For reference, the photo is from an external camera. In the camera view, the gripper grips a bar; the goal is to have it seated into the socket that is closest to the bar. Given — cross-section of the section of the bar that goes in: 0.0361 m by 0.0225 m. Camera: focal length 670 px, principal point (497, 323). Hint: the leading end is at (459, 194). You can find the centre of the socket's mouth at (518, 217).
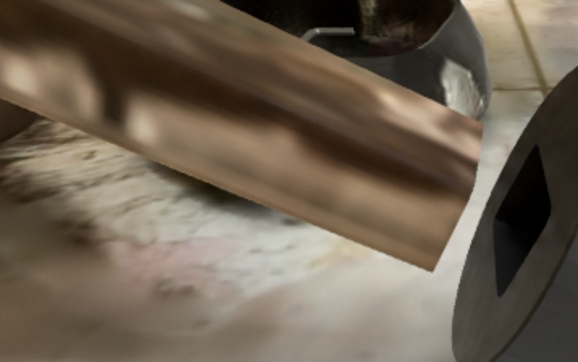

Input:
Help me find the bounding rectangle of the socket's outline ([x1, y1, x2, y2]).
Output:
[492, 139, 553, 304]
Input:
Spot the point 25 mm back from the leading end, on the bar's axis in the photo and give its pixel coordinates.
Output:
(348, 144)
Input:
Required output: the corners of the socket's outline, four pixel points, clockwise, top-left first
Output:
(537, 139), (553, 213), (497, 304), (492, 219)
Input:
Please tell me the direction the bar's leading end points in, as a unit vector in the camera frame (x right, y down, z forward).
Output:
[0.90, 0.37, 0.23]
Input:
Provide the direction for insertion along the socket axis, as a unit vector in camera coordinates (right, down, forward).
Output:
[0.89, 0.34, 0.30]
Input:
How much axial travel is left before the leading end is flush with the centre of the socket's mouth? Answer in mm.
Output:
13.6 mm
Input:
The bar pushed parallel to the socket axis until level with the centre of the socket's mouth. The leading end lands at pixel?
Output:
(514, 219)
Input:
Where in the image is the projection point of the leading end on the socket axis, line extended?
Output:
(462, 192)
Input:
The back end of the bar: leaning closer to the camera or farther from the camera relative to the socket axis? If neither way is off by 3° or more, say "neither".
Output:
Farther
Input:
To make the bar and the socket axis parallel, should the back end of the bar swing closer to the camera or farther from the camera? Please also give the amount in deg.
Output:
4° closer
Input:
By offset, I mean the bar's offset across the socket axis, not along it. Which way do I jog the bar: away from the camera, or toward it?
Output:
toward
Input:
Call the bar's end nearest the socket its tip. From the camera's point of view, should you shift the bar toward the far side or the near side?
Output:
The near side
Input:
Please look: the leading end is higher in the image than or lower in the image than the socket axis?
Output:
Lower
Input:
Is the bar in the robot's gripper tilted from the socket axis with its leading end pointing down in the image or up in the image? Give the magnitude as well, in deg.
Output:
0°
